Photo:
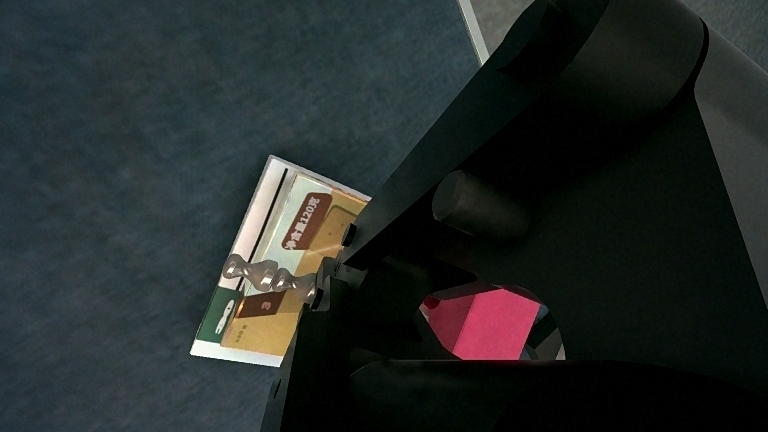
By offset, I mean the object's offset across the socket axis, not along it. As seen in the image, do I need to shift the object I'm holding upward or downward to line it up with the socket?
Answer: upward

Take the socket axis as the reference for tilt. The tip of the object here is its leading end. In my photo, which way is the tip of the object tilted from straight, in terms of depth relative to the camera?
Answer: Toward the camera

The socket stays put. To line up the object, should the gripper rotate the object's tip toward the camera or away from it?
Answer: Rotate the tip 2° away from the camera.
